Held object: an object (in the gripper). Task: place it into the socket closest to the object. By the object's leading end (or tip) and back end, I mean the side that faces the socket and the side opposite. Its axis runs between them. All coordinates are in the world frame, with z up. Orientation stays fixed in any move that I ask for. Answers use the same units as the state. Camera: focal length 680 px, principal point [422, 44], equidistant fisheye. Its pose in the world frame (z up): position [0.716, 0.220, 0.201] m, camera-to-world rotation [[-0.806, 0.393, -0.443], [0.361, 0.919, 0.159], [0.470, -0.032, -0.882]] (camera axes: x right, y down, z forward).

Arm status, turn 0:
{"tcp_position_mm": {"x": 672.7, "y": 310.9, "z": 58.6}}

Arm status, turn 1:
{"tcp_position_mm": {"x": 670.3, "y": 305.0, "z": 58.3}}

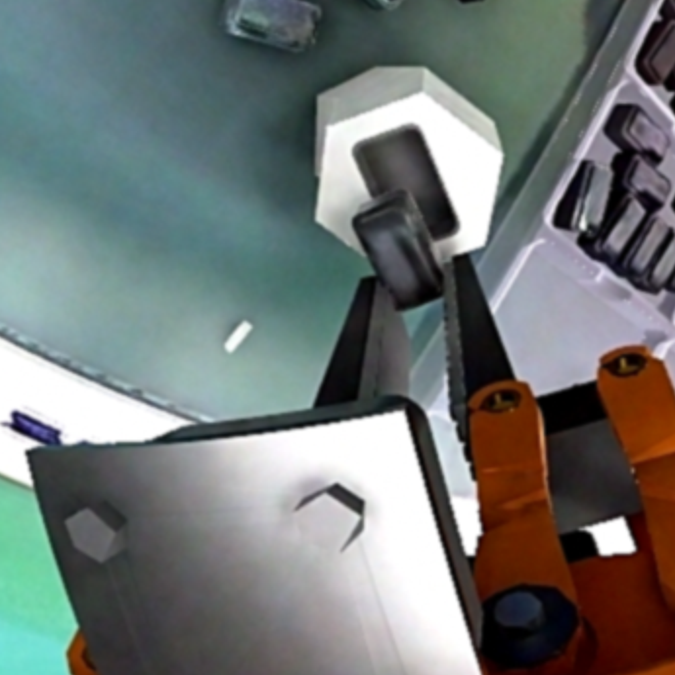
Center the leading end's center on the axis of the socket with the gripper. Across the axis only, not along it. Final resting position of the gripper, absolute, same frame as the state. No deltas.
{"x": 665.3, "y": 292.9, "z": 61.3}
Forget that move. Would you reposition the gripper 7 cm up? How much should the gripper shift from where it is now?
{"x": 0.0, "y": 0.0, "z": 70.0}
